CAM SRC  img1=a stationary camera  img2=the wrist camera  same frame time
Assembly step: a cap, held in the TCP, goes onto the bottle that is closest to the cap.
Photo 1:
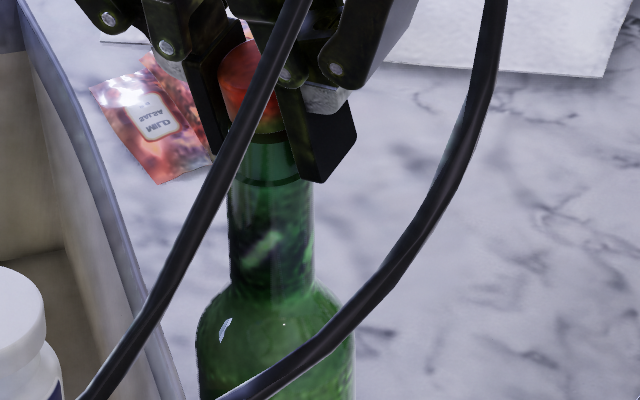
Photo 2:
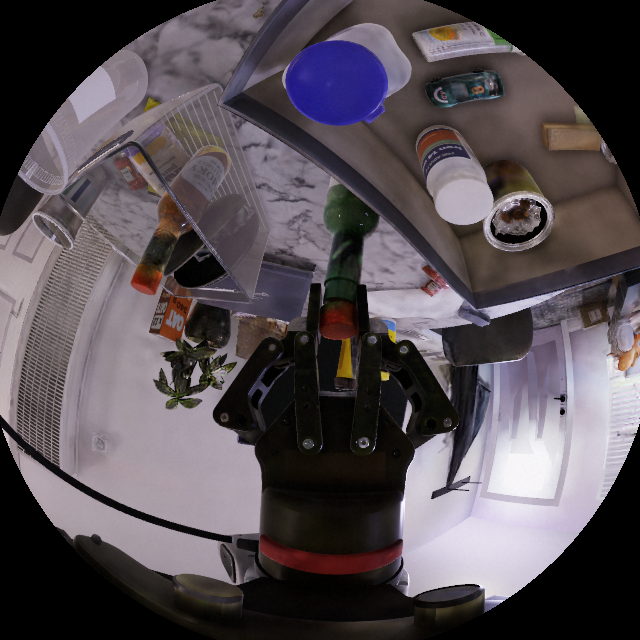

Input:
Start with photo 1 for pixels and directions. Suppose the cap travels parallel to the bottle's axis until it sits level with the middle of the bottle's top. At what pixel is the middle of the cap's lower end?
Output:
[273, 116]
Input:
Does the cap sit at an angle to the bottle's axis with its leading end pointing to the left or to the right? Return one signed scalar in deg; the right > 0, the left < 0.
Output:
11
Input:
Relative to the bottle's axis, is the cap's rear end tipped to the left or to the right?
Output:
Left
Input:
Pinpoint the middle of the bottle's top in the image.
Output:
[267, 120]
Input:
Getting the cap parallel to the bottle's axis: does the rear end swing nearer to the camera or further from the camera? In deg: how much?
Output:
Further, 4°
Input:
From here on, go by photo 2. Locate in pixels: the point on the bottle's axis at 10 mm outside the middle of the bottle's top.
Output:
[337, 318]
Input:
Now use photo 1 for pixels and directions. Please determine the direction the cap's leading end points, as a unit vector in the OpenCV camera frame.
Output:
[0.21, 0.73, 0.65]
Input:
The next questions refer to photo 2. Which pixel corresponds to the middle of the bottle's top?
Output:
[339, 304]
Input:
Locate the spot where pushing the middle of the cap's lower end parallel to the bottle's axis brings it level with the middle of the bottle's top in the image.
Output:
[339, 306]
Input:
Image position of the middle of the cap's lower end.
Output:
[338, 311]
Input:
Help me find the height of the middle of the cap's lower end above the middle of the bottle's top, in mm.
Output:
4.0 mm
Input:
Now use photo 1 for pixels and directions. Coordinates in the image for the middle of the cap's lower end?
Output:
[273, 104]
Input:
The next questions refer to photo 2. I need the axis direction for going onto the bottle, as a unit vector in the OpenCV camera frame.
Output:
[0.16, -0.93, 0.34]
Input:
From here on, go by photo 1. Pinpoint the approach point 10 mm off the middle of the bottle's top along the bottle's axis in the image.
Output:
[266, 91]
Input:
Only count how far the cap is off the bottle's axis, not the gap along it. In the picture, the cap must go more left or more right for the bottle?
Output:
More left
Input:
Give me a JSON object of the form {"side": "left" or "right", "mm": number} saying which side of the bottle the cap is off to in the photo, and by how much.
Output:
{"side": "right", "mm": 1.7}
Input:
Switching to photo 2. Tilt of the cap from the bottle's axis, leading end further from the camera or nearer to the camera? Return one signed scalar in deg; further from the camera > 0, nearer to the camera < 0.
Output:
10
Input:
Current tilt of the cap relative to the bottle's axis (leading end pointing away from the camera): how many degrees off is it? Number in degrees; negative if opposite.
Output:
10
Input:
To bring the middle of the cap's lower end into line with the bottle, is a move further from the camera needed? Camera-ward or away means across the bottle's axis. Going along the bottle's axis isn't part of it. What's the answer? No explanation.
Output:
No
